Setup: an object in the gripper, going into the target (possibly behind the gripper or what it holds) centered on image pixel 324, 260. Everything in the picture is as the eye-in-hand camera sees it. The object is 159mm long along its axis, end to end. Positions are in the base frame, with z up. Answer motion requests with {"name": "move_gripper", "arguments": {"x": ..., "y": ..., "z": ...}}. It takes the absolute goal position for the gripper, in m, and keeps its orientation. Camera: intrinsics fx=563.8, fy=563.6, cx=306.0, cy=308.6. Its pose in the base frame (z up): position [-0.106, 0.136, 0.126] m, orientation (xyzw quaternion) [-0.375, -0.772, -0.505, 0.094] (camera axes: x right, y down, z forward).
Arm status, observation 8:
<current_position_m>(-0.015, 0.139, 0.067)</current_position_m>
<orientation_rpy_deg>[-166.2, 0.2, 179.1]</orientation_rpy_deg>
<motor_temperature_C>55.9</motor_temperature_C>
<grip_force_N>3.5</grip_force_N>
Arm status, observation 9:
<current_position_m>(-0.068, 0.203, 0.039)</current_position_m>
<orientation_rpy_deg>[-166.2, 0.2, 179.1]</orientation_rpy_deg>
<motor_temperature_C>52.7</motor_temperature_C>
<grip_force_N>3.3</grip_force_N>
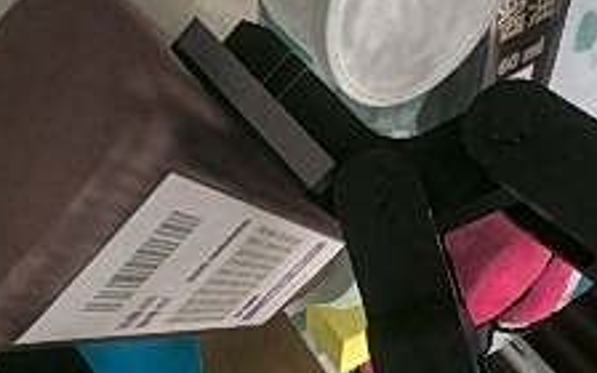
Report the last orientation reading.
[-166.2, 0.2, 179.1]
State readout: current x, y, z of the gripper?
(-0.068, 0.203, 0.039)
